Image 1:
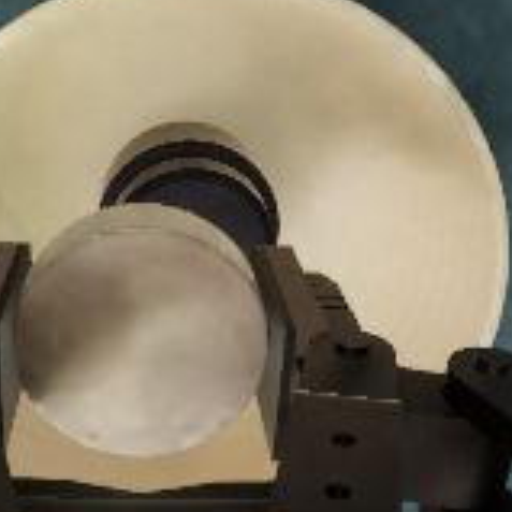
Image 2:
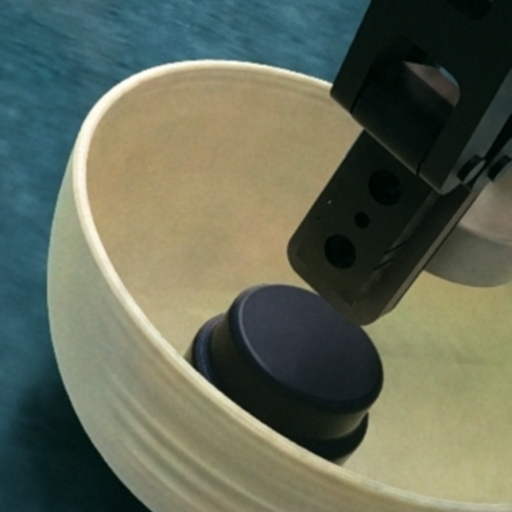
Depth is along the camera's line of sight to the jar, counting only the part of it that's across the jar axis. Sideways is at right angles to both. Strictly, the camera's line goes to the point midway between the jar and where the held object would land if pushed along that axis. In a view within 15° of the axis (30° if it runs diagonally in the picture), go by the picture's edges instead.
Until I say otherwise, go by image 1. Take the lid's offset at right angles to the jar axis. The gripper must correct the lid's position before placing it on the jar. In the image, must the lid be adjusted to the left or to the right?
To the right

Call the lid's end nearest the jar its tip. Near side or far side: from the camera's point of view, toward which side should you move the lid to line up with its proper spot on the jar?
Far side

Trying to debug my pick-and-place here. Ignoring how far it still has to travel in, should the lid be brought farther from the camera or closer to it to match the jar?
Farther
